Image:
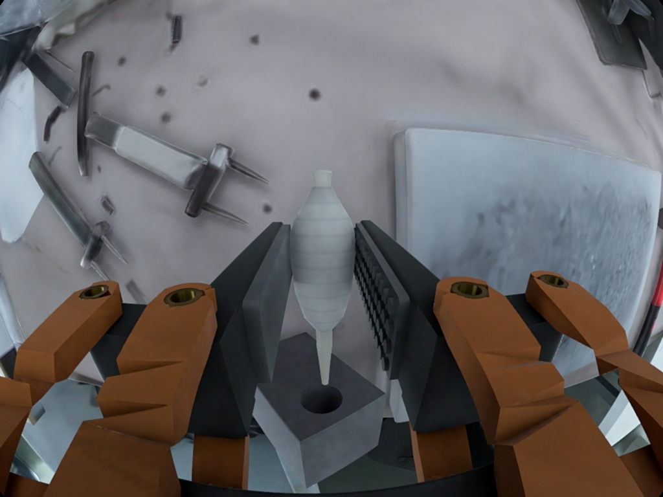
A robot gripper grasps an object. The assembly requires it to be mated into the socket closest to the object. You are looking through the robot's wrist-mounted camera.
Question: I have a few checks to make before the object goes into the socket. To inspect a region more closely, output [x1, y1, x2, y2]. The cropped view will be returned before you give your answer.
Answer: [230, 210, 450, 430]
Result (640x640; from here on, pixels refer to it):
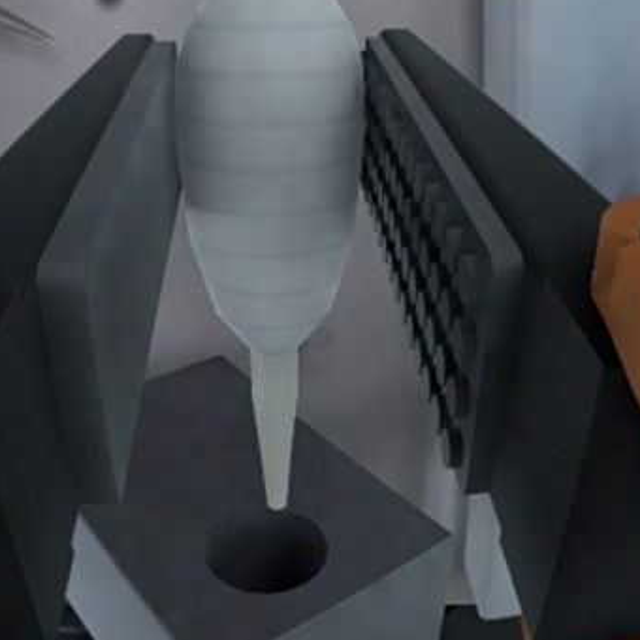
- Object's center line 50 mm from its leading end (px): (271, 193)
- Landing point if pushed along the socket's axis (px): (277, 549)

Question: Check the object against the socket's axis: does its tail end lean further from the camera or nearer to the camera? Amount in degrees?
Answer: Further, 6°
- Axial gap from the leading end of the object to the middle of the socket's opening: 10 mm
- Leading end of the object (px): (277, 504)
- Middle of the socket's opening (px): (265, 548)

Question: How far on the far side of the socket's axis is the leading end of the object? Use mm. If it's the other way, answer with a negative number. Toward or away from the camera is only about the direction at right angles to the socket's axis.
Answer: 0

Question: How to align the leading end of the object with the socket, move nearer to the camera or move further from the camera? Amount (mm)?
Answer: 0 mm

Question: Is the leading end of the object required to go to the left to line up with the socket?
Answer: Yes

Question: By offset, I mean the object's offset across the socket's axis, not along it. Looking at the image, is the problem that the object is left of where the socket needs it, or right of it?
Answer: It's right of it.
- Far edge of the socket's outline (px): (265, 507)
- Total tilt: 6°
